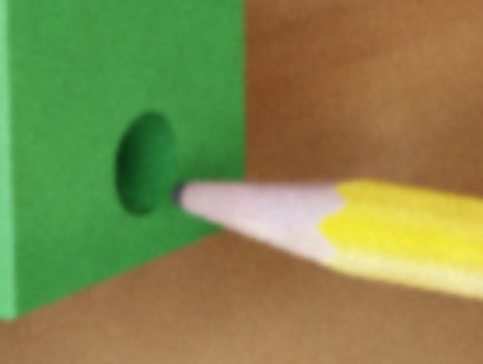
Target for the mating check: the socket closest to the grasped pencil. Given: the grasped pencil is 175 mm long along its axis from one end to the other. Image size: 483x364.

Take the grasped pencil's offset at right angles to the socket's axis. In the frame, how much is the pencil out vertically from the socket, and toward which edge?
1.9 mm, toward the bottom edge
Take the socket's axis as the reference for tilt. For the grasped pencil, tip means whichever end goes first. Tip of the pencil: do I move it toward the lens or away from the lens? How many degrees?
Away from the lens, 4°
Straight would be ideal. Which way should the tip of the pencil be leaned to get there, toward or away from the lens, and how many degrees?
Away from the lens, 4°
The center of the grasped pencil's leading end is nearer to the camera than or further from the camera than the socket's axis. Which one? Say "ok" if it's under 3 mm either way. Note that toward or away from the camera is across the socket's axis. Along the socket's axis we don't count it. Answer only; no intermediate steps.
ok
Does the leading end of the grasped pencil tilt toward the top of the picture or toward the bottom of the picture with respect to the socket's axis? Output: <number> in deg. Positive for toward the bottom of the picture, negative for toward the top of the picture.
1
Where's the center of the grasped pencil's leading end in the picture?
x=173, y=193
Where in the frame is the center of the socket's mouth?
x=146, y=163
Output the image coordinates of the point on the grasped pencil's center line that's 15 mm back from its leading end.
x=333, y=225
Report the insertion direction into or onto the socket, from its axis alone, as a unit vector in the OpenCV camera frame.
[-0.78, -0.17, 0.59]
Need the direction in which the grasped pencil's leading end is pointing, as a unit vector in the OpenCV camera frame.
[-0.83, -0.17, 0.54]
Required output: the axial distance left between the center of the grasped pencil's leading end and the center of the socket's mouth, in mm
2.7
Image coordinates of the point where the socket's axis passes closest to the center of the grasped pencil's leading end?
x=172, y=169
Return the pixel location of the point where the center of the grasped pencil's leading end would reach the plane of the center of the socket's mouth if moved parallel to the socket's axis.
x=147, y=187
